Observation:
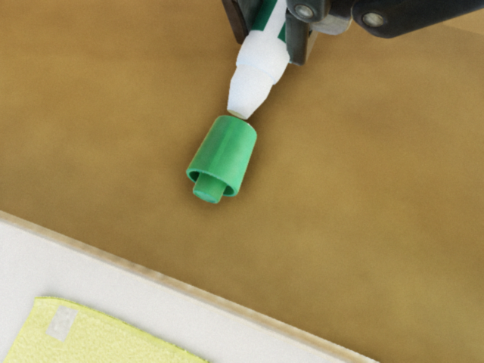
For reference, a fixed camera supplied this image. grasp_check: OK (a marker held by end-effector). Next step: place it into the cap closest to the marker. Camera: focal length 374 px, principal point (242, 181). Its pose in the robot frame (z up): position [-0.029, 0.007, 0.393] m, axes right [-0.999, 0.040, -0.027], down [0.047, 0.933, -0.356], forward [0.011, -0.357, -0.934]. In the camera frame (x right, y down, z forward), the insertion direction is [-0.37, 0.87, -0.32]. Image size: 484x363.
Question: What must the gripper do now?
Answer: Tilt the marker's rear end 17.3 deg away from the camera, pivoting on its leading end. Move the marker 1.9 mm right. Then guide it straight in.

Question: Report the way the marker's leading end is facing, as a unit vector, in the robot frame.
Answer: [0.46, 0.84, -0.29]

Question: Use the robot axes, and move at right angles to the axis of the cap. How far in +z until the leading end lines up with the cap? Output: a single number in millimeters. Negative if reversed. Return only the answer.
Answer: -0.7

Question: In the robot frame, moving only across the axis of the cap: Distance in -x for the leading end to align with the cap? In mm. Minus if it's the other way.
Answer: +1.6

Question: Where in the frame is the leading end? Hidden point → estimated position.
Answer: (236, 114)

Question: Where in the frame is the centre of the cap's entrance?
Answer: (236, 128)

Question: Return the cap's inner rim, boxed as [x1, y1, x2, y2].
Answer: [217, 116, 255, 139]

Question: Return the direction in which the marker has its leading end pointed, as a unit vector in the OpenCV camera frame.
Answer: [-0.42, 0.91, -0.02]

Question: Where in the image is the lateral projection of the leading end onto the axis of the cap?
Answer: (241, 117)

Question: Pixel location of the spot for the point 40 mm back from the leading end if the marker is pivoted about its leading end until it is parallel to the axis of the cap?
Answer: (274, 32)

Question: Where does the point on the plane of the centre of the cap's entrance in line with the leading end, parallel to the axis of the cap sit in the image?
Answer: (231, 125)
